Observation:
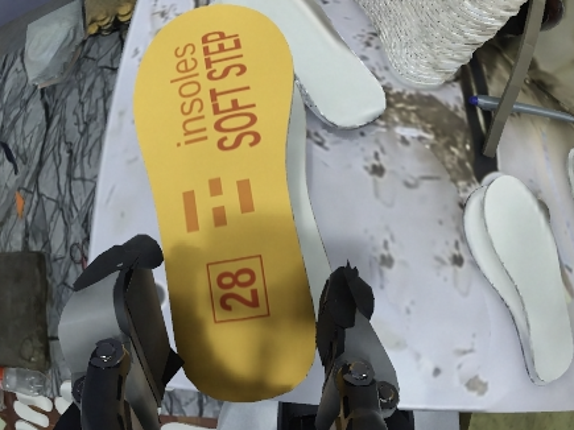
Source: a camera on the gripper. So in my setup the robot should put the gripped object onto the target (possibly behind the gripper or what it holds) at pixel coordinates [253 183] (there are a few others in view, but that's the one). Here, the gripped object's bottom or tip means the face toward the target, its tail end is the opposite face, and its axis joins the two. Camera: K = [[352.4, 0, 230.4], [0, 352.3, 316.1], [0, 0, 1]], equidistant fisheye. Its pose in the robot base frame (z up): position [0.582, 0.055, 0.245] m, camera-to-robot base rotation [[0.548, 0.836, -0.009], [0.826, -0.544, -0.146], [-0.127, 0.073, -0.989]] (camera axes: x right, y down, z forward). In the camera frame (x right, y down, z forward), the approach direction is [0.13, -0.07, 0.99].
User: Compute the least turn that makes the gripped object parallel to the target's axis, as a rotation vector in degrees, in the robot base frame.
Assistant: [-2, 4, 0]
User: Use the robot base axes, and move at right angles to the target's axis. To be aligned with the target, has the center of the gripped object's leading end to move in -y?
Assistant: No
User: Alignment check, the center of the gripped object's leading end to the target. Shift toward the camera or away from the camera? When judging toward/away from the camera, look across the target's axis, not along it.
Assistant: Away
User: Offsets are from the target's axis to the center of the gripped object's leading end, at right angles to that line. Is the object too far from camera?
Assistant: No
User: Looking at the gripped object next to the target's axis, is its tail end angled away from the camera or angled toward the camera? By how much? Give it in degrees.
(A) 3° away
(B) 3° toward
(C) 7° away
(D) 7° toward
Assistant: A
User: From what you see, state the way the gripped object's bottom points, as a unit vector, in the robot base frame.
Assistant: [0.06, 0.04, -1.00]
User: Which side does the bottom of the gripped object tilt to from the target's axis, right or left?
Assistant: Right
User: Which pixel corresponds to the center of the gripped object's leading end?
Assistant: [214, 166]
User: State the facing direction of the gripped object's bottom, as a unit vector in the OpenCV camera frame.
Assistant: [0.19, -0.04, 0.98]
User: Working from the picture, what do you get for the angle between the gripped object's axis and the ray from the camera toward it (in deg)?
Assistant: 26
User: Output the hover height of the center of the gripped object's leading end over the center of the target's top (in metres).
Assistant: 0.0500
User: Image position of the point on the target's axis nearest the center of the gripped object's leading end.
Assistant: [245, 149]
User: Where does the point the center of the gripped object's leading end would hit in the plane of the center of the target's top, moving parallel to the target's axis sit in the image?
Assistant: [230, 196]
